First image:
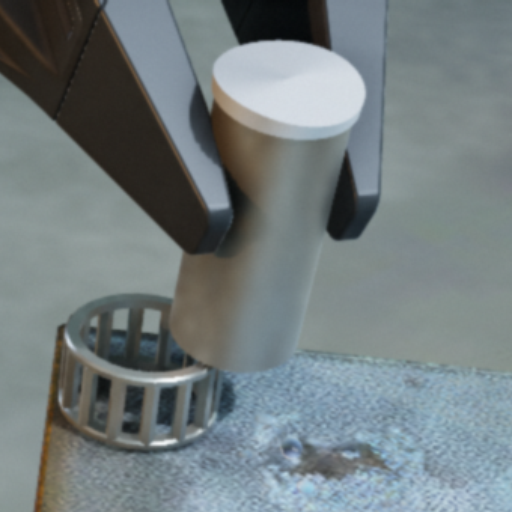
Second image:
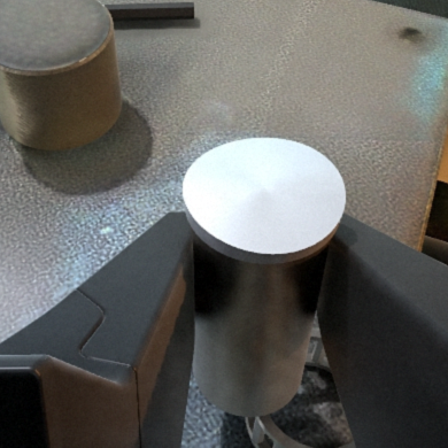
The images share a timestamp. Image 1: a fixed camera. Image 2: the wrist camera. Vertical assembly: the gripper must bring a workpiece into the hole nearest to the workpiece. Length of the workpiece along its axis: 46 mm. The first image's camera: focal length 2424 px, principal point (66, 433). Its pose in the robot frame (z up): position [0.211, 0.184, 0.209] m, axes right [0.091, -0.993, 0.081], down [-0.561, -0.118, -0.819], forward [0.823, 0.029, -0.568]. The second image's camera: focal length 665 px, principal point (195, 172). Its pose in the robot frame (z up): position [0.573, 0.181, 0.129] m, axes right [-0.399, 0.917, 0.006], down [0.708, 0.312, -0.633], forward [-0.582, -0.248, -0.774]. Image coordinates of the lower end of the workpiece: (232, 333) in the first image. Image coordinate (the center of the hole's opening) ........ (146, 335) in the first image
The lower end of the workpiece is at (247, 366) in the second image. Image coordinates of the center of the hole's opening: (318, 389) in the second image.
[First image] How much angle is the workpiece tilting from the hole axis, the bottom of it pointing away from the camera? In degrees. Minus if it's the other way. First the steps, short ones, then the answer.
If it were straight, the workpiece would be seen about 58° from end-on
It's seen about 52° from end-on
Its back end leans 58 - 52 = 6° closer to the camera, so its bottom points farther from the camera
Final answer: 6
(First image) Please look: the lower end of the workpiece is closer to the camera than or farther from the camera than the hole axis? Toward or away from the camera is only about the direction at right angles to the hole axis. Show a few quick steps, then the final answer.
The first image: bottom at (232, 333), hole at (146, 335)
The second image: bottom at (247, 366), hole at (318, 389)
Let g be the gap along the axis, d the offset away from the first image's camera, and s the offset to the right in the first image
s ≈ 13.0 mm
In the first image it looks 1.7 mm out along the axis: 0.85 g + 0.53 d - 0.01 s = 1.7
In the second image it looks -1.5 mm out along the axis: 0.4 g - 0.92 d - 0.03 s = -1.5
Solving: g = 1.1 mm, d = 1.7 mm
Final answer: Farther
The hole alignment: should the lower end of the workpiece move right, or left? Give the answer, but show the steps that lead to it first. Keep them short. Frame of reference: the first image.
Bottom at (232, 333), hole at (146, 335)
Gap along the axis ≈ 1.1 mm
Pushed straight in, it lands at (231, 340)
Its miss has a component of 85.5 px right
Scale that way ≈ 6.58 px/mm
Offset = 85.5 / 6.58 = 13.0 mm
Final answer: Left
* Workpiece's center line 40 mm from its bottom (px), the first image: (281, 114)
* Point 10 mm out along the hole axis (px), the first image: (152, 279)
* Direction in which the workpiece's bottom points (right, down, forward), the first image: [-0.13, 0.75, 0.65]
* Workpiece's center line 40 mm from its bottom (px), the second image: (260, 217)
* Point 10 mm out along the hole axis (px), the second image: (327, 366)
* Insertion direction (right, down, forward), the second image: [-0.01, 0.63, 0.77]
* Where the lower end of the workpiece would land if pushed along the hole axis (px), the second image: (246, 368)
